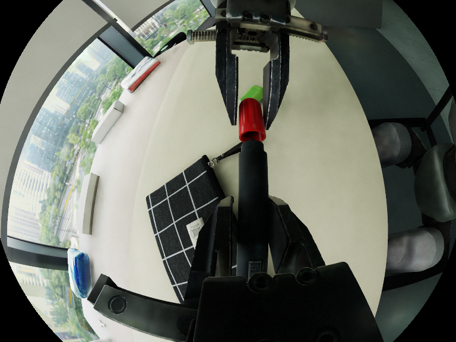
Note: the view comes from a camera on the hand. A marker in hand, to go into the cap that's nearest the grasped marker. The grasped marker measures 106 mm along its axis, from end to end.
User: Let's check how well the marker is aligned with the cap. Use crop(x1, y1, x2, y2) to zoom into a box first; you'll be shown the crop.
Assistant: crop(210, 120, 320, 230)
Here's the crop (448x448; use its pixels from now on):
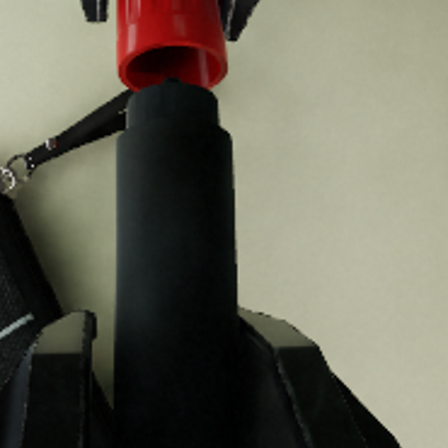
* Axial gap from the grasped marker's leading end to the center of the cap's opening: 2.4 mm

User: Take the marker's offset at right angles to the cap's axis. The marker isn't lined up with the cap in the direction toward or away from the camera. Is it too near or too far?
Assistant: Too near

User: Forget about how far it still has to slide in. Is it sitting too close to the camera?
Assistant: Yes
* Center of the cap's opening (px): (172, 71)

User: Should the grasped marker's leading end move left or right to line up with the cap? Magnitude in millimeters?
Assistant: Right, 0.3 mm
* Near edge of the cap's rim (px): (171, 45)

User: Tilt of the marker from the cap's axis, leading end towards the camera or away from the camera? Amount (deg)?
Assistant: 0°
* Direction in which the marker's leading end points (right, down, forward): [0.03, -0.95, 0.32]
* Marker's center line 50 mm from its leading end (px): (176, 380)
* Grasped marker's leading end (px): (171, 78)
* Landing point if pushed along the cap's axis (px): (170, 66)
